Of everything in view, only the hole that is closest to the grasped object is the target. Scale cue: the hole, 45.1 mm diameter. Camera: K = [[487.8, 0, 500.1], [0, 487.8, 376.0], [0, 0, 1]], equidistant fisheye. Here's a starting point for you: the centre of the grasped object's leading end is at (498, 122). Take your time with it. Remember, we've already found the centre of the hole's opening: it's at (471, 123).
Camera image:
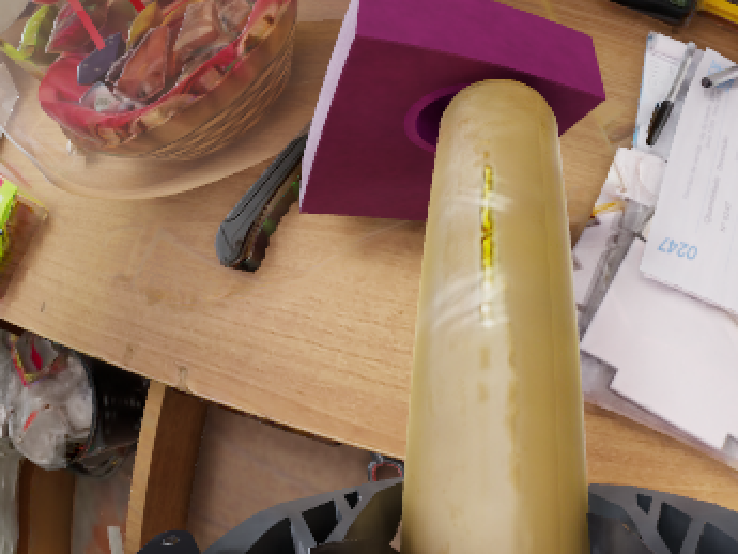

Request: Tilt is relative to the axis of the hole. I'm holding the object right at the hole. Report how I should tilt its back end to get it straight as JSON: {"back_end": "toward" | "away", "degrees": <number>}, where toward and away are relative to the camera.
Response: {"back_end": "away", "degrees": 19}
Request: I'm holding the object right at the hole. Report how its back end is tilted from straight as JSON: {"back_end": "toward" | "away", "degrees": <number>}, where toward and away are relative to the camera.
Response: {"back_end": "toward", "degrees": 19}
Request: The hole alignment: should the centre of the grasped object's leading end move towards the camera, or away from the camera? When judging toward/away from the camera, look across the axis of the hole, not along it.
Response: Away
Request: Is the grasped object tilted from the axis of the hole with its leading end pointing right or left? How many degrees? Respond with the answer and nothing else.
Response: Right, 4°
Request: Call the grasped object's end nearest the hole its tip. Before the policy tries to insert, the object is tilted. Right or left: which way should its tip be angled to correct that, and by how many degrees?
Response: Left, 4 degrees
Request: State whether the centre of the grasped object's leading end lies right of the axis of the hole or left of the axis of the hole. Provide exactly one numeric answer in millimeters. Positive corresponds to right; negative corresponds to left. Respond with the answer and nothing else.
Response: 10.6
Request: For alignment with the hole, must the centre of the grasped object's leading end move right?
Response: No
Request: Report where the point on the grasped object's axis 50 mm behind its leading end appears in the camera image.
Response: (497, 218)
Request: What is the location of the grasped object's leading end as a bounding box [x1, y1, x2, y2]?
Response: [444, 78, 552, 161]
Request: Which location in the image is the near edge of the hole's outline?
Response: (467, 90)
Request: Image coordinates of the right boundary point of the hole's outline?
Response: (527, 119)
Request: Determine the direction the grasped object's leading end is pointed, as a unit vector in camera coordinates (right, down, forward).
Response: [0.00, -0.92, 0.40]
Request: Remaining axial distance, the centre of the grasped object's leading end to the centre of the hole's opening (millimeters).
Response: 9.0 mm
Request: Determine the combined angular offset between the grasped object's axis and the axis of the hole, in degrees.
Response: 20°
